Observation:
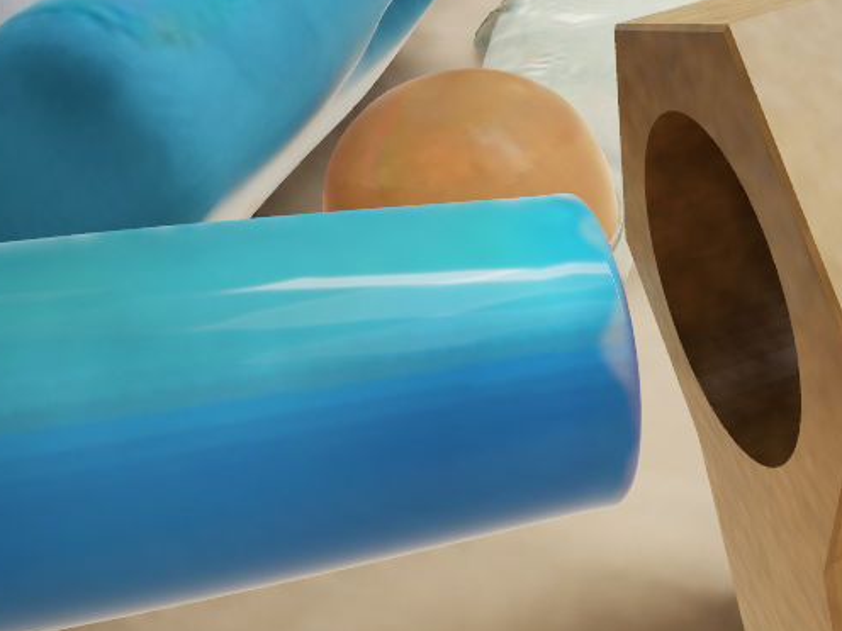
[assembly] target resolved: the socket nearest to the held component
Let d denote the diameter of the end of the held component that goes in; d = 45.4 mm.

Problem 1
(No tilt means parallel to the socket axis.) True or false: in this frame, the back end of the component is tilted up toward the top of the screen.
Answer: True
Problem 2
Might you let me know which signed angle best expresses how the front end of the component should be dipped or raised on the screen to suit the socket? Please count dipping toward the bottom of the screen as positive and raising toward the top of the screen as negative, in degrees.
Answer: -9°
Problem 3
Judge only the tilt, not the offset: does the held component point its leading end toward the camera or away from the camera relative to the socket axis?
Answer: Away
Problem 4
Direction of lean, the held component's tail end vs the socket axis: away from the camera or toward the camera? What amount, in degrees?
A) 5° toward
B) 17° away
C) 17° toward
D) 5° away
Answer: A
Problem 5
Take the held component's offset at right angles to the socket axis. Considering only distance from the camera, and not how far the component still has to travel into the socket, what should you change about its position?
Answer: Move it closer to the camera
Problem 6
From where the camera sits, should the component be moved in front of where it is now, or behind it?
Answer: in front
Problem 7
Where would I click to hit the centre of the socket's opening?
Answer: x=714, y=293
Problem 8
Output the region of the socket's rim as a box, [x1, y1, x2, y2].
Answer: [644, 110, 800, 467]
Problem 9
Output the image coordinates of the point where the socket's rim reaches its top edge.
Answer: x=657, y=117
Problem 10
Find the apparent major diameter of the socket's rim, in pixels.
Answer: 371 px
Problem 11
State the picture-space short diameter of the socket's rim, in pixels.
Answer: 115 px
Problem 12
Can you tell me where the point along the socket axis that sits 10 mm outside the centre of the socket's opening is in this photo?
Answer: x=644, y=315
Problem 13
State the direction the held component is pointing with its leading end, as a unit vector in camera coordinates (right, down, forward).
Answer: [0.96, -0.15, 0.24]
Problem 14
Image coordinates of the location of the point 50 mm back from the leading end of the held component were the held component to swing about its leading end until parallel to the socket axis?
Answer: x=232, y=466
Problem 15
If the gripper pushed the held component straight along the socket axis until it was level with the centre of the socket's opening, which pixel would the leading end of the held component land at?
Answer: x=703, y=314
